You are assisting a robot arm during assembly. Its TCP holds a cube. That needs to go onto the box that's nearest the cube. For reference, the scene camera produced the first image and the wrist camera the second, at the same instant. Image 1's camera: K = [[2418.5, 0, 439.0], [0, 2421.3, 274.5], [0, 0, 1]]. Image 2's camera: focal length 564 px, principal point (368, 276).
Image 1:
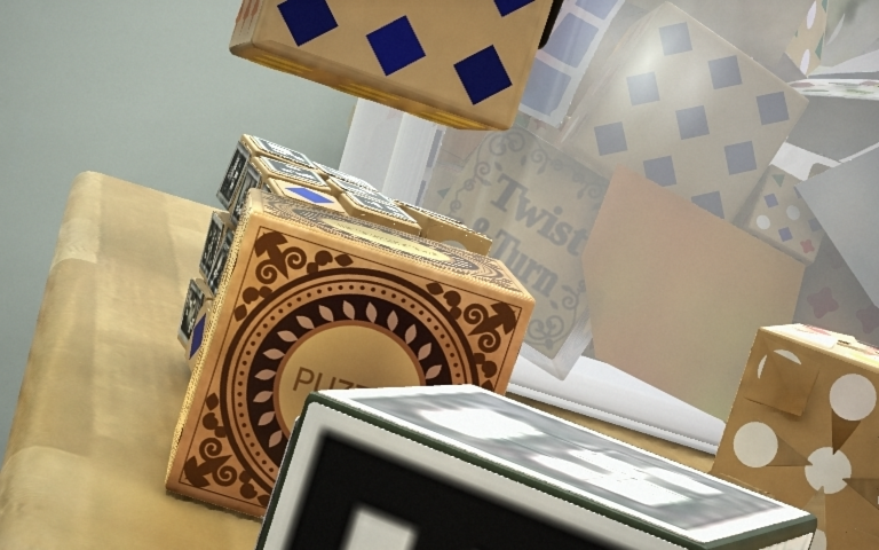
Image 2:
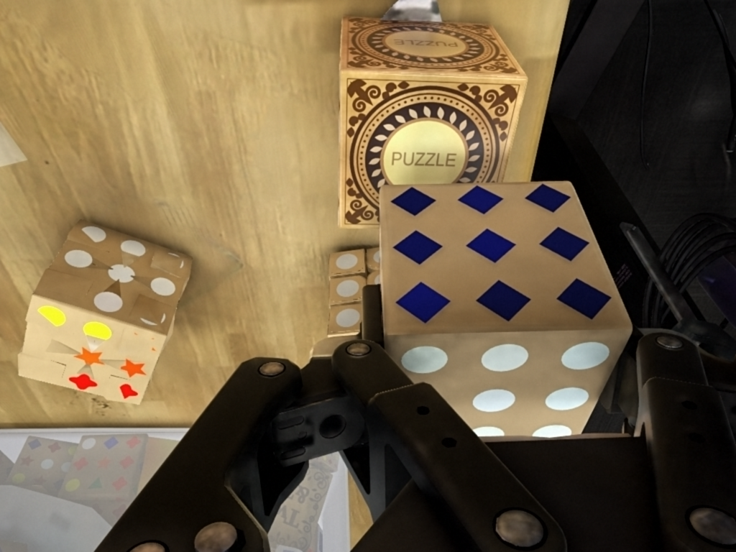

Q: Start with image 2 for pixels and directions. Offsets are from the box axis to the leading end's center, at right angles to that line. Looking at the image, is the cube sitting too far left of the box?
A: No

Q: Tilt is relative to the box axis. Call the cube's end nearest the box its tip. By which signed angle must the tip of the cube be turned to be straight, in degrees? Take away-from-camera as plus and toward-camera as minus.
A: +5°

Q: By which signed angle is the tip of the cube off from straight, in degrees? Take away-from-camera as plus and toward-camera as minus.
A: -5°

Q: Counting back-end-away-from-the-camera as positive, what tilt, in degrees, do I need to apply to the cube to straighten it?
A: -5 degrees

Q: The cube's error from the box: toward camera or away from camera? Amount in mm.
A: Away from camera, 20.4 mm.

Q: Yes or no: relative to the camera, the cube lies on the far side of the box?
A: Yes

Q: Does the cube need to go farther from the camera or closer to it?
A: Closer to the camera, by 20.4 mm.

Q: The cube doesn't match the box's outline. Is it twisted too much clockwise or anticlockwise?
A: anticlockwise

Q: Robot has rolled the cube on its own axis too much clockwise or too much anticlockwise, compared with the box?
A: anticlockwise

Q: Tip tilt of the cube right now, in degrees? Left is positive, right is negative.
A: -2°

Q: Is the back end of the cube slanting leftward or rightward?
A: It slants leftward.
